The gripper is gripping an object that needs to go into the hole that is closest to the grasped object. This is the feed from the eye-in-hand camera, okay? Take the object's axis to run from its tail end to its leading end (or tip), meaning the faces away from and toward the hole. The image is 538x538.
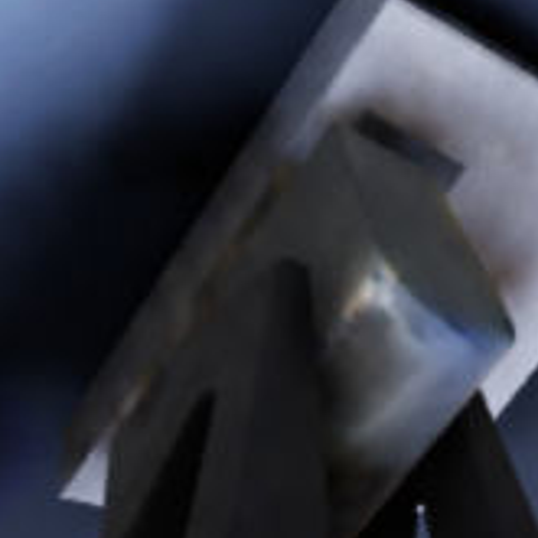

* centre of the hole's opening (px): [303, 306]
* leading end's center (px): [271, 315]
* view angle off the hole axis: 42 degrees
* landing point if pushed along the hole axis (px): [267, 300]

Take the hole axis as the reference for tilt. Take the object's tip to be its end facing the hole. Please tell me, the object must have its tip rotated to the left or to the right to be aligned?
To the left.

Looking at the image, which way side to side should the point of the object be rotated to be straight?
Left

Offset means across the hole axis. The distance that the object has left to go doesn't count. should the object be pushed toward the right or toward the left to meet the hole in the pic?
toward the right

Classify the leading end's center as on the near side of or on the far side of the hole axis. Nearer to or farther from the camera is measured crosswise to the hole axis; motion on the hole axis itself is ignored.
near side

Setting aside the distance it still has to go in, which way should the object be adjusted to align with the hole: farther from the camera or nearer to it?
Farther
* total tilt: 4 degrees
